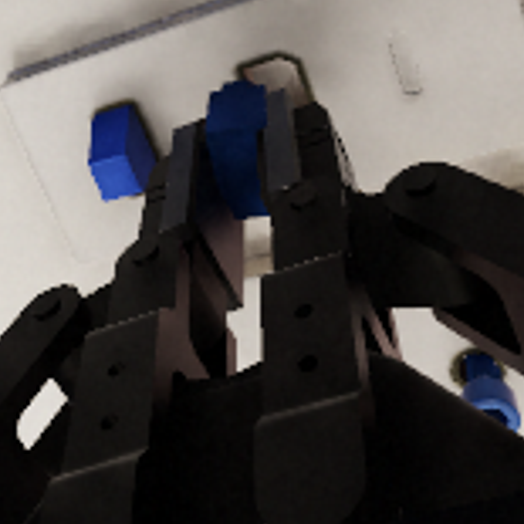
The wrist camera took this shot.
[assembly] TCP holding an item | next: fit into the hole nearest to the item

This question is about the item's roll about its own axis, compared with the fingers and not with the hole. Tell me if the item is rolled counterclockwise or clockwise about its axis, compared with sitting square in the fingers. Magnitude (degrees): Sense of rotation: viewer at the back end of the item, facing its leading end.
Clockwise, 12.8 degrees
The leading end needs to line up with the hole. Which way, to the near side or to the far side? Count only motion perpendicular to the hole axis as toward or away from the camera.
Near side
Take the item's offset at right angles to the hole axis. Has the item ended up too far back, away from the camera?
Yes
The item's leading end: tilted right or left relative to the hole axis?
Left
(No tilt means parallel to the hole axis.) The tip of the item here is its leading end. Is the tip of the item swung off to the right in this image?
No.
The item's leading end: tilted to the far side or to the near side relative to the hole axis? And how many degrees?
Near side, 6.2 degrees
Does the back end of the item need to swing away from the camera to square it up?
No
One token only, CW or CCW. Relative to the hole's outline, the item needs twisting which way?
CCW
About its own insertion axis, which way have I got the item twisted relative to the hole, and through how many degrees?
Clockwise, through 9.7 degrees.
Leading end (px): (246, 113)
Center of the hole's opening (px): (281, 102)
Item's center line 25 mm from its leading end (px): (245, 172)
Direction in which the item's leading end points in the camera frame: [0.07, -0.46, 0.89]
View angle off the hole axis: 20.0 degrees
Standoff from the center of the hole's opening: 5.9 mm
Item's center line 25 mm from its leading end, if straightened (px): (236, 158)
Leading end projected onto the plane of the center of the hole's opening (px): (248, 104)
